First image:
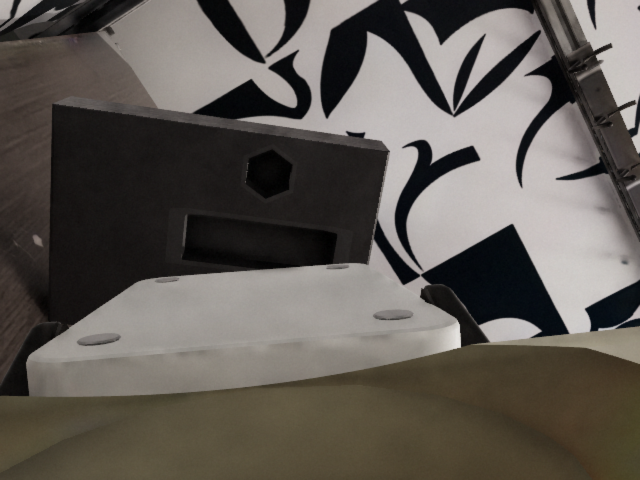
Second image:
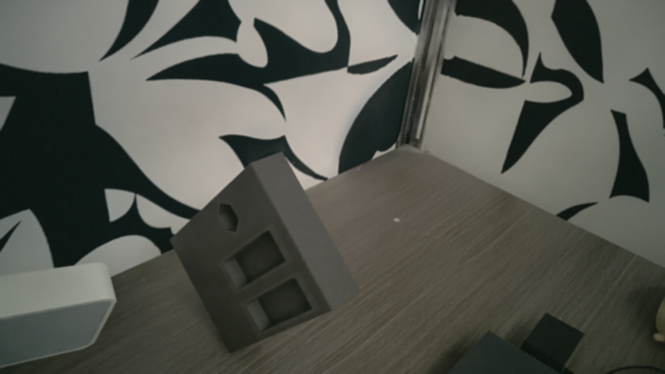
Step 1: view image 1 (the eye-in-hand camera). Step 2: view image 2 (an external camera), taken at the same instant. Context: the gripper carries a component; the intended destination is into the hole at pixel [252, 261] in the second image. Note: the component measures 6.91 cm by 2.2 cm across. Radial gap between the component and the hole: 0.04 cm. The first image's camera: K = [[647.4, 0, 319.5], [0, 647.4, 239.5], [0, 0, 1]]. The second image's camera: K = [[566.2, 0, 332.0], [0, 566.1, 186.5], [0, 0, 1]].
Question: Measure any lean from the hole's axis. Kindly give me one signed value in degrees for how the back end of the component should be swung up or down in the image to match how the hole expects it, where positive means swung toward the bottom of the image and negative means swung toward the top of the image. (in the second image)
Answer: +15.7°
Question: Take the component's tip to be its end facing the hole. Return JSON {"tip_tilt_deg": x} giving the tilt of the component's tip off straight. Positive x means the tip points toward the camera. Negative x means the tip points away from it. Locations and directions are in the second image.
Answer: {"tip_tilt_deg": 1.5}
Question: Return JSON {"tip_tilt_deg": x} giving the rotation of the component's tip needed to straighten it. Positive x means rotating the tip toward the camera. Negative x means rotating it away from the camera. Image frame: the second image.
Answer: {"tip_tilt_deg": -1.5}
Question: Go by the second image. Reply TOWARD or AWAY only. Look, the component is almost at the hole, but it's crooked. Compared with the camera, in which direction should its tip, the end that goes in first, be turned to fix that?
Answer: AWAY
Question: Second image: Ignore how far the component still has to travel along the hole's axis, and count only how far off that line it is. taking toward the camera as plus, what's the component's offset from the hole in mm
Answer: -1.3 mm
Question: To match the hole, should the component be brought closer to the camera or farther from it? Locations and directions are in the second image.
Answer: Closer
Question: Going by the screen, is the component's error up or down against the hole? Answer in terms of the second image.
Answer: The error is up on the screen.
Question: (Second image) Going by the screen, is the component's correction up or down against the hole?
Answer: The correction is down on the screen.
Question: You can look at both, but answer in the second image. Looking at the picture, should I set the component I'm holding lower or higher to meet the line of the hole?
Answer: lower
